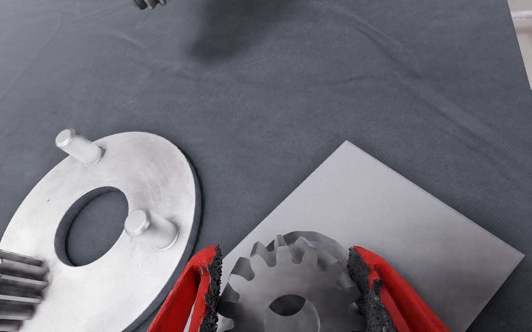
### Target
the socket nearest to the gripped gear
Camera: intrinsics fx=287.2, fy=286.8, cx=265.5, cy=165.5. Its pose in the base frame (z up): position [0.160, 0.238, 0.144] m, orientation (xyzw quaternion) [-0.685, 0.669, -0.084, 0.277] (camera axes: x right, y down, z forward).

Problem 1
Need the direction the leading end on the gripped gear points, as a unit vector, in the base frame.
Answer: [0.37, 0.26, -0.89]
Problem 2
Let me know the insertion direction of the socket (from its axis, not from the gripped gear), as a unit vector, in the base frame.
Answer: [0.00, 0.00, -1.00]
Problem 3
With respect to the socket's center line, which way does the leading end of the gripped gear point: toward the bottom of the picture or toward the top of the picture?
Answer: Up
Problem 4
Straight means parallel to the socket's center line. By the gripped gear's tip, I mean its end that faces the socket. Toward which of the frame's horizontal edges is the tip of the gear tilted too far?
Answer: Toward the top edge
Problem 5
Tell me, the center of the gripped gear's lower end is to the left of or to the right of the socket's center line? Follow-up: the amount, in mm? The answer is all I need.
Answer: 5.0 mm left
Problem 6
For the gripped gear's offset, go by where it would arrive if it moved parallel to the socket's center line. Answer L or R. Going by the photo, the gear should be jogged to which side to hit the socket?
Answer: R
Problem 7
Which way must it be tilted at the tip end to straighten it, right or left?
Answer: right
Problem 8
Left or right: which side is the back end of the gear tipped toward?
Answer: Right
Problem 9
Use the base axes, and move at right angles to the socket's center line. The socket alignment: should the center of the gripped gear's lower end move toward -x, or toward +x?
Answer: +x
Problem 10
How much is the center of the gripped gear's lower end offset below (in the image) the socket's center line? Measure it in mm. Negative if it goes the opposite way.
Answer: +3.7
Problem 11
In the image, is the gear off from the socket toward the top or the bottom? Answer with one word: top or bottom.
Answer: bottom
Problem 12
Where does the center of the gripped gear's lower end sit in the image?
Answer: (285, 293)
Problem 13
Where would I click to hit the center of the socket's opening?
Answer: (302, 286)
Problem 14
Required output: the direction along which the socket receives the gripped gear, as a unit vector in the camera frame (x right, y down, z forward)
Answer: [0.25, 0.49, 0.83]
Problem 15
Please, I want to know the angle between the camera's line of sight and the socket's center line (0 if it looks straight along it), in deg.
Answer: 11
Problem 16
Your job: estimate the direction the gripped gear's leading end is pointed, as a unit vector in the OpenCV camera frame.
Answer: [0.01, 0.13, 0.99]
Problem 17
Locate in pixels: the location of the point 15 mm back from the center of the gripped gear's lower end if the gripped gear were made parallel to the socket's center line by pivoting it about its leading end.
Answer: (276, 288)
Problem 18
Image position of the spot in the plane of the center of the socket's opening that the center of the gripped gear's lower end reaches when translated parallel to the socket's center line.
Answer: (290, 297)
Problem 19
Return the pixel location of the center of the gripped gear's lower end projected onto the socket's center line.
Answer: (298, 282)
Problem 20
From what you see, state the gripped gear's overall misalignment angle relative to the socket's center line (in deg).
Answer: 27
